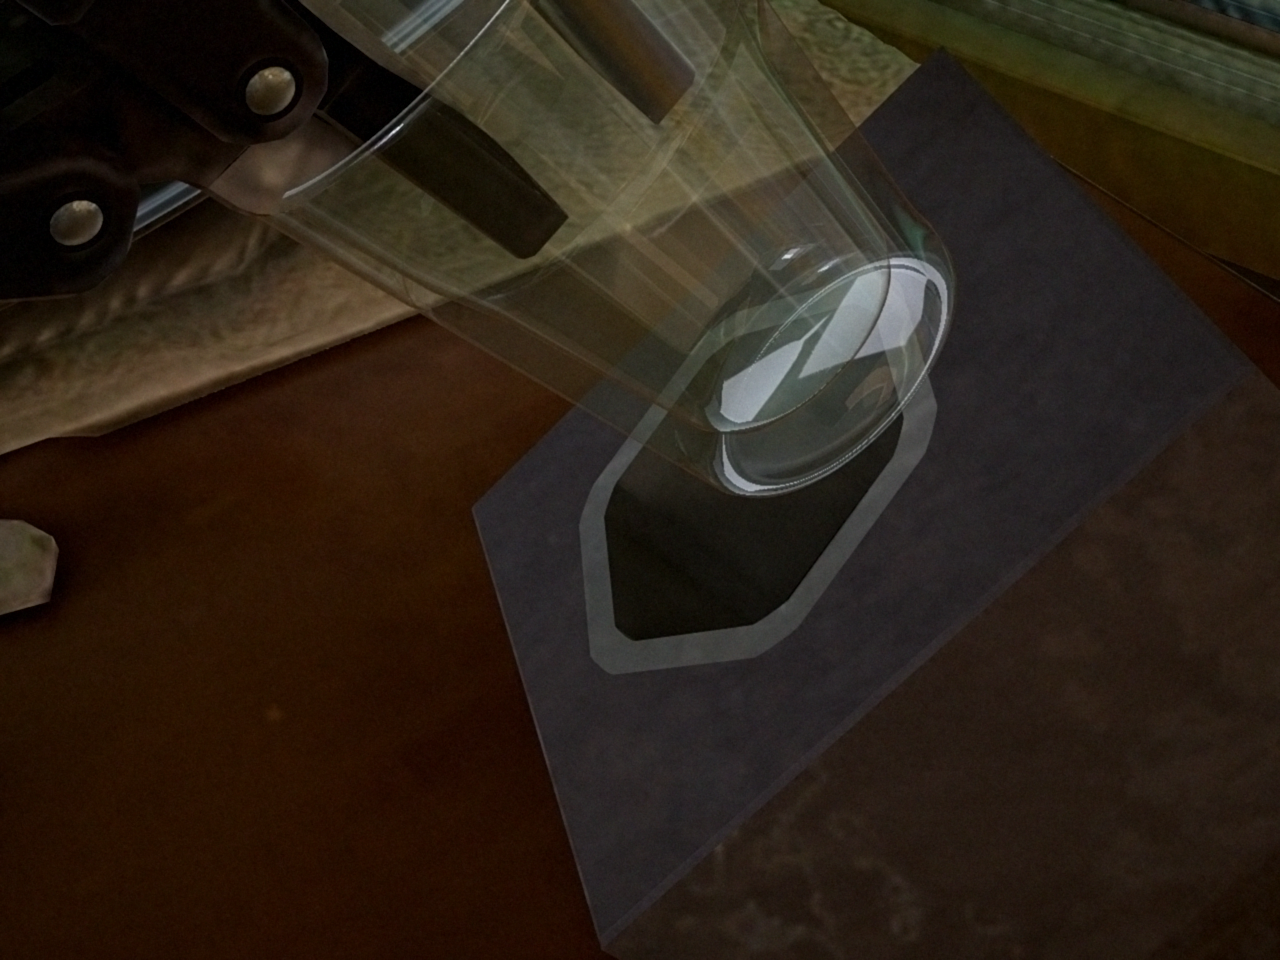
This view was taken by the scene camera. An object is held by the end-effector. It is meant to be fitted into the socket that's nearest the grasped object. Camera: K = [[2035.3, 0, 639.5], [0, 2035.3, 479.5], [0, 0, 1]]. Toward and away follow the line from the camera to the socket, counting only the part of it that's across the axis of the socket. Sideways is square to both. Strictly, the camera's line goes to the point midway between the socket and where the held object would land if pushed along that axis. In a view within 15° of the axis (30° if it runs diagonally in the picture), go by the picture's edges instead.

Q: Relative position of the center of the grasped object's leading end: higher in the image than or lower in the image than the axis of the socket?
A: higher

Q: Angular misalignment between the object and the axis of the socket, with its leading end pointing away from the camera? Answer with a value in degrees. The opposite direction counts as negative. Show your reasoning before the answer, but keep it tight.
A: Leading end at (832,369)
50 mm back along its center line: (507,68)
If it were straight, that would be at (506,87)
The difference has a component of 12.1 px further from the camera
At about 3.88 px/mm, that's 12.1 / 3.88 = 3.1 mm
Its back end leans asin(3.1 / 50) = 4° that way, so its leading end points nearer to the camera
So: -4

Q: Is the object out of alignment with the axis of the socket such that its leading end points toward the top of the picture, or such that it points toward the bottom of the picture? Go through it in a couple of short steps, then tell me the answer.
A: Leading end at (832,369)
50 mm back along its center line: (507,68)
If it were straight, that would be at (506,87)
The difference has a component of 16.3 px toward the top of the picture
At about 10.35 px/mm, that's 16.3 / 10.35 = 1.6 mm
Its back end leans asin(1.6 / 50) = 2° that way, so its leading end points toward the bottom of the picture
So: down

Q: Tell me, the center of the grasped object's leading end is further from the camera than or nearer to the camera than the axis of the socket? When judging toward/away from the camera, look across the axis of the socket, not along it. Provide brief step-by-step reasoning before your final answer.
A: Leading end at (832,369), socket at (743,470)
Gap along the axis ≈ 3.5 mm
Pushed straight in, it lands at (852,387)
Its miss has a component of 29.7 px nearer to the camera
Scale that way ≈ 5.03 px/mm
Offset = 29.7 / 5.03 = 5.9 mm
So: nearer
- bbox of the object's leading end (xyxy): [710, 240, 963, 504]
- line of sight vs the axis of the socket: 56°
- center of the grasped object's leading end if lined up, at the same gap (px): (723,454)
